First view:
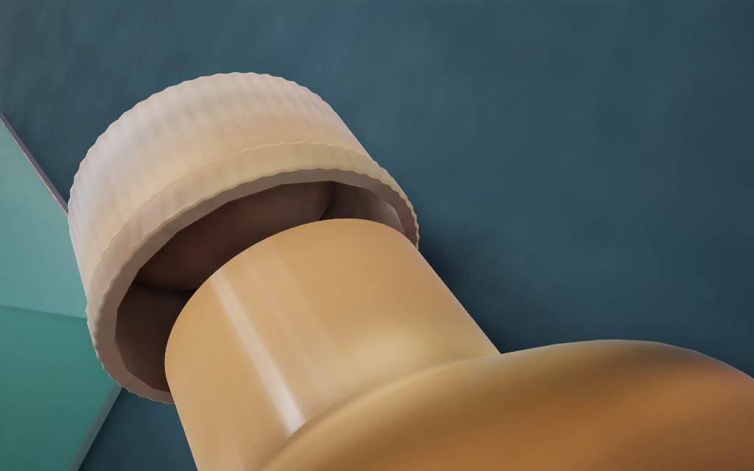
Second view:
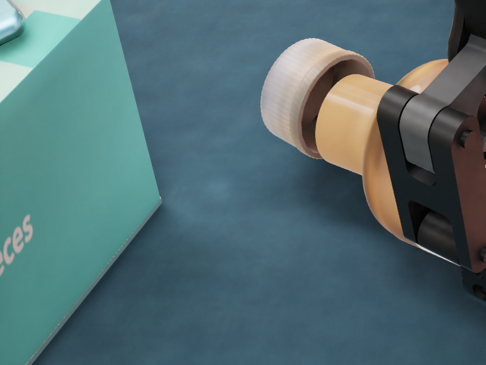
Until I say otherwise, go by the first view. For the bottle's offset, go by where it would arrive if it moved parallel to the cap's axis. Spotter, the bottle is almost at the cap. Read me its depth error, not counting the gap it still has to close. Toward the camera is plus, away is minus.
-3 mm
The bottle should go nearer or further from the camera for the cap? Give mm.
Nearer, 3 mm.
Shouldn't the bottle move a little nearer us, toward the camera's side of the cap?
Yes
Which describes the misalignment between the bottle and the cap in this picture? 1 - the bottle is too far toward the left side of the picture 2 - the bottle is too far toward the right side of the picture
2
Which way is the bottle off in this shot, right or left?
It's off to the right.
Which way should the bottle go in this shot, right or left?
It should go left.
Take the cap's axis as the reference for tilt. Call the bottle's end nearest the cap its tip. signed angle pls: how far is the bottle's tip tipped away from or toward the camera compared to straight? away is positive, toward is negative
+6°
